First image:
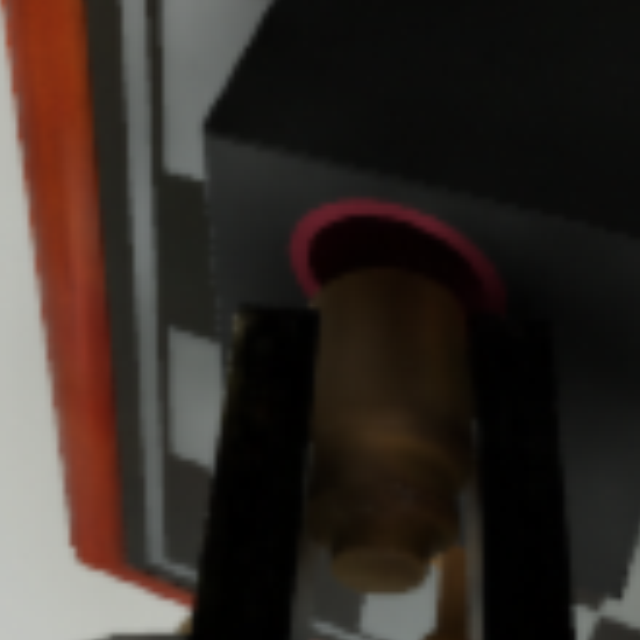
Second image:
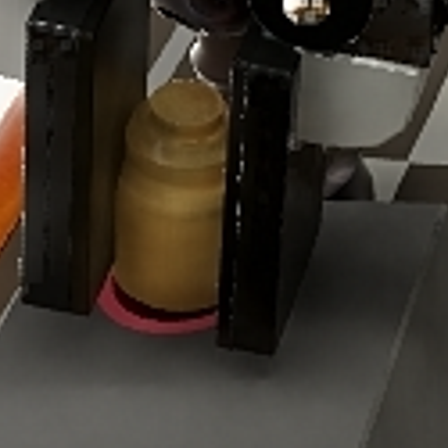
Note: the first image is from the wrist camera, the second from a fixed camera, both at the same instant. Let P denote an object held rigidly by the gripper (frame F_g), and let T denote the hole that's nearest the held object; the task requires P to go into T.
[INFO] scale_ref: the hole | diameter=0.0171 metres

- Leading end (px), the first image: [386, 313]
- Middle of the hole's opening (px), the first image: [395, 280]
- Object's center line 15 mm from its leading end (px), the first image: [382, 469]
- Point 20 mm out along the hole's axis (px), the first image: [328, 478]
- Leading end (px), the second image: [178, 270]
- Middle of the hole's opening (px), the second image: [188, 271]
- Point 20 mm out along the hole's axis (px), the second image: [151, 123]
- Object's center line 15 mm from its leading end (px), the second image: [183, 163]
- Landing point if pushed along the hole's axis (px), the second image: [181, 284]
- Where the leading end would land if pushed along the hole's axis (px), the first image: [392, 295]

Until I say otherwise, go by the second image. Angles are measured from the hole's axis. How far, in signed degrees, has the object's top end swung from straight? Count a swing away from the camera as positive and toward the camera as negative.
-7°

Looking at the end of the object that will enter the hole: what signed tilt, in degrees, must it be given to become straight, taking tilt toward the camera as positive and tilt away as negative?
7°

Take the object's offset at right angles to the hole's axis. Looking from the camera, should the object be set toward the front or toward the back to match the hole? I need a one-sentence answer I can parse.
It should be set toward the back.

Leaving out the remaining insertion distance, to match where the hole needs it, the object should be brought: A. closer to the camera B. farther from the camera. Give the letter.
B

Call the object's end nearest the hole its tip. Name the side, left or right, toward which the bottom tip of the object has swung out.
left
